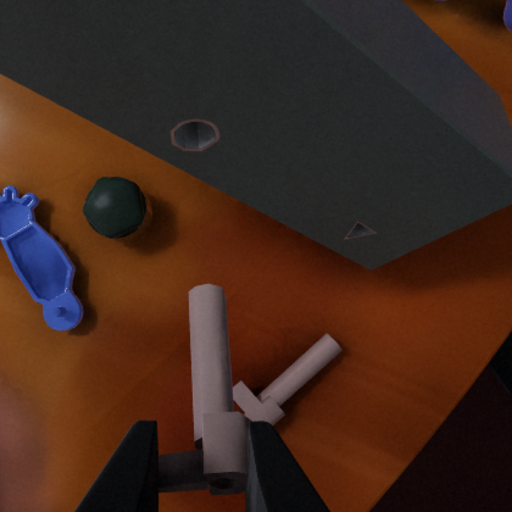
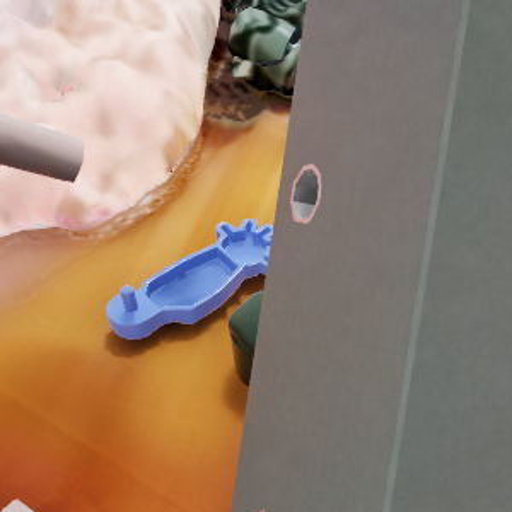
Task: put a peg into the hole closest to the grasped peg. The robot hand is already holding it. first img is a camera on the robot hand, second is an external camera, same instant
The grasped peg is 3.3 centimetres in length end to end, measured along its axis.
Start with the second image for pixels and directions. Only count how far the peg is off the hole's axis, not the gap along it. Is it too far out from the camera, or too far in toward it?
Too far out from the camera, 1.7 mm.

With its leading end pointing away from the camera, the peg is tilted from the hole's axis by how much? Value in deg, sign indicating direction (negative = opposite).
+3

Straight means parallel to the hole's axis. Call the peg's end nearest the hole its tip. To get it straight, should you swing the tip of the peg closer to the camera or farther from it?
closer

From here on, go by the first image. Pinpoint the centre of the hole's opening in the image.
(194, 135)

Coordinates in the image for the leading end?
(206, 294)

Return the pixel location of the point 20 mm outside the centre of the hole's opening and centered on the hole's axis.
(201, 224)

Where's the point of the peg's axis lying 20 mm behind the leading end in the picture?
(212, 403)

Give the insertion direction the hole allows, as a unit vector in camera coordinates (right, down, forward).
[-0.07, -0.85, 0.52]

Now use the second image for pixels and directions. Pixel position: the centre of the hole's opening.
(305, 194)

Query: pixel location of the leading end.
(74, 161)

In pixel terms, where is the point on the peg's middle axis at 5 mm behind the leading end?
(33, 150)

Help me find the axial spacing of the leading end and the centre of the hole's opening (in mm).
32.5 mm

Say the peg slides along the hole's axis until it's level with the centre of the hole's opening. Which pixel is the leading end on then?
(298, 206)

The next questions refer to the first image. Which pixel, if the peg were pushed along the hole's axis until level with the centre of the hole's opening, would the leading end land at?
(195, 144)
